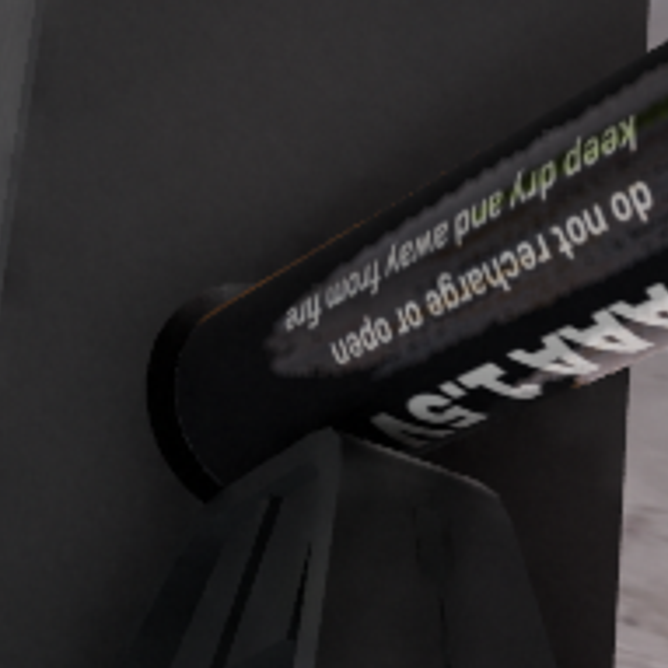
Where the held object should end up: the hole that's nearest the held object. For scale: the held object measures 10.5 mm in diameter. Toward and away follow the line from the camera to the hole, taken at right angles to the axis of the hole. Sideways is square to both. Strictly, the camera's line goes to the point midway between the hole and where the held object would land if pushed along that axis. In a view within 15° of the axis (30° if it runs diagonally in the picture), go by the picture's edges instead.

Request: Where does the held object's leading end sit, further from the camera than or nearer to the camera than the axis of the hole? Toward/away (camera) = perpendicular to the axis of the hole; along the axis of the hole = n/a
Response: Nearer

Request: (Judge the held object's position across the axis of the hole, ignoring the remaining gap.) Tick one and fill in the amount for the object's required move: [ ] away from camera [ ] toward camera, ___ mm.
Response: Away from camera, 1.6 mm

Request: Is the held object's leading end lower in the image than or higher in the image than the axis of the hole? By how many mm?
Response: Lower, 0.3 mm

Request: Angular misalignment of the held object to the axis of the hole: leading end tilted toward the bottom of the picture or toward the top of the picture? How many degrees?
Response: Down, 1 deg

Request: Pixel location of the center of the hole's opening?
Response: (256, 403)

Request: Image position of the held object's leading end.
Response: (252, 410)

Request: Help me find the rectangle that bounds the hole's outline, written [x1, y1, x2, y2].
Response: [145, 283, 362, 524]

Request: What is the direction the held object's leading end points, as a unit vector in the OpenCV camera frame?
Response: [-0.50, 0.29, 0.82]

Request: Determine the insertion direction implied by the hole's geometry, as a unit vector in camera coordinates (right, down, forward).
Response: [-0.51, 0.27, 0.82]

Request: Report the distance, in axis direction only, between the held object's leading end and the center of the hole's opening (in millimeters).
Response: 1.8 mm

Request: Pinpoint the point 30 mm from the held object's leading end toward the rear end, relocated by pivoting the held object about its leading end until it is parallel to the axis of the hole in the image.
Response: (621, 238)

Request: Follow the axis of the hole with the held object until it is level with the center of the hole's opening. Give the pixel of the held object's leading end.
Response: (234, 419)
